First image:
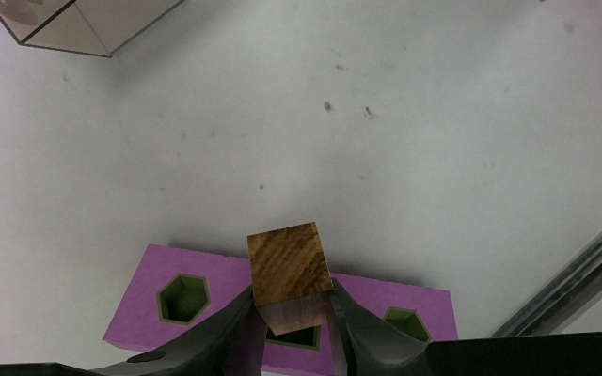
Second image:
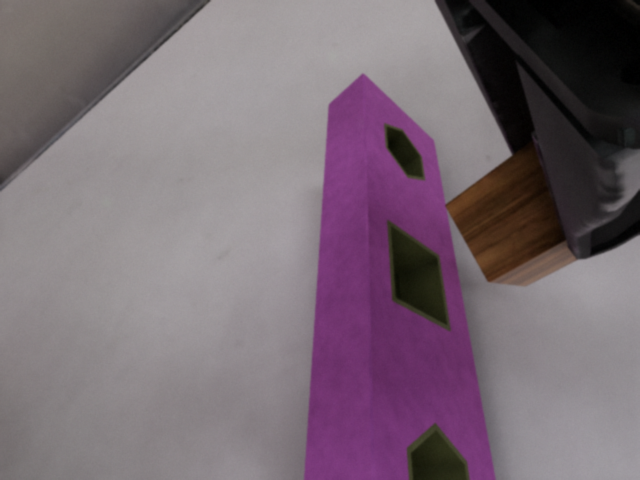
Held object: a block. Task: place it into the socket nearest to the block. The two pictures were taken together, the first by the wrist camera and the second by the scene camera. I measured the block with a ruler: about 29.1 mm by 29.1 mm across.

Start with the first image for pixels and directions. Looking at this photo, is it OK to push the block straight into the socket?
Not yet. Tilt the block's back end 7 degrees right and 5 degrees farther from the camera, pivoting on its leading end. Roll it 19 degrees clockwise, as seen from its back end. Then slide it straight in.

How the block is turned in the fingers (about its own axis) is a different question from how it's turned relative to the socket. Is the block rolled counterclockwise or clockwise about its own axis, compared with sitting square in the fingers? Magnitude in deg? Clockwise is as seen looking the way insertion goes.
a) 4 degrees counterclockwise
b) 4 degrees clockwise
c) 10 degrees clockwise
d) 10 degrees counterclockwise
d
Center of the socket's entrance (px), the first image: [293, 315]
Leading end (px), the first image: [296, 301]
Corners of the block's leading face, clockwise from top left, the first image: [266, 281], [316, 269], [329, 322], [274, 335]
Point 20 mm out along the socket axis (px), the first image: [296, 305]
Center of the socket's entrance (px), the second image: [418, 275]
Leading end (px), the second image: [485, 247]
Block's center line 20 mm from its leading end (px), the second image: [541, 212]
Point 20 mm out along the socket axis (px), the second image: [466, 255]
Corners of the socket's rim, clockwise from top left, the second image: [390, 225], [437, 257], [447, 325], [395, 297]
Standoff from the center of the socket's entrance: 2.68 cm
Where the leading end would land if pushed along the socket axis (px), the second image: [419, 274]
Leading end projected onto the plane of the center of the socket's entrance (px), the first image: [293, 314]

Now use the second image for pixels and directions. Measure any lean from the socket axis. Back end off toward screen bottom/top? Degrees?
Toward screen top, 9°
